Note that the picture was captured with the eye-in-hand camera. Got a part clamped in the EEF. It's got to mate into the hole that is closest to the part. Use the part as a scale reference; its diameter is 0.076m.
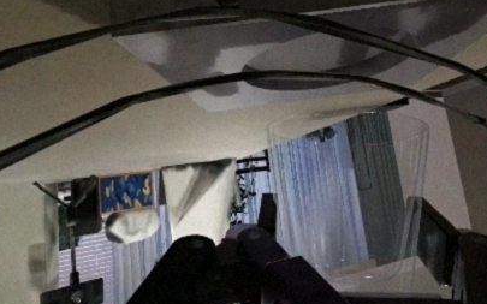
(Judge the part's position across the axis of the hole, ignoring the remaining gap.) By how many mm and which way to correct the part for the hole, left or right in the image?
3.0 mm left
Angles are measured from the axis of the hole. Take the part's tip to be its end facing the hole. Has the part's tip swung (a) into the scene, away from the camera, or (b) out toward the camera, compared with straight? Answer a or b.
a
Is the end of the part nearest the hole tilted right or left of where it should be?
right
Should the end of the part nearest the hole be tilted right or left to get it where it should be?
left
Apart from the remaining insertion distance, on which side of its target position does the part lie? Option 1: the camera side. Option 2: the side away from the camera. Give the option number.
2
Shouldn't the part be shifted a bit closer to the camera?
Yes
